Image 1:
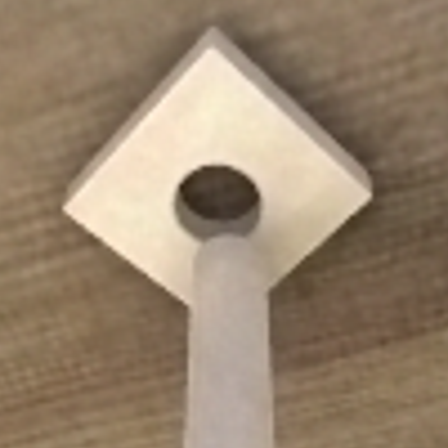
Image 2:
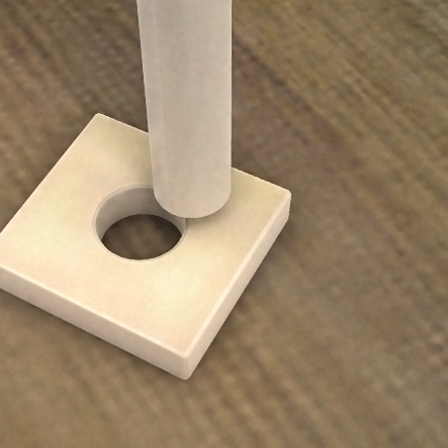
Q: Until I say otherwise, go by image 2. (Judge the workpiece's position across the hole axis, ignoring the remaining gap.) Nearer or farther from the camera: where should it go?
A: nearer
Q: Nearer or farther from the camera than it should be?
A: farther
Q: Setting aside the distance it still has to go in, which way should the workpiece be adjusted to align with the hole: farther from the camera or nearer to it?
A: Nearer
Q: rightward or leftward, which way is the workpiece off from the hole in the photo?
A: rightward
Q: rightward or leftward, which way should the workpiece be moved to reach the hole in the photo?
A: leftward
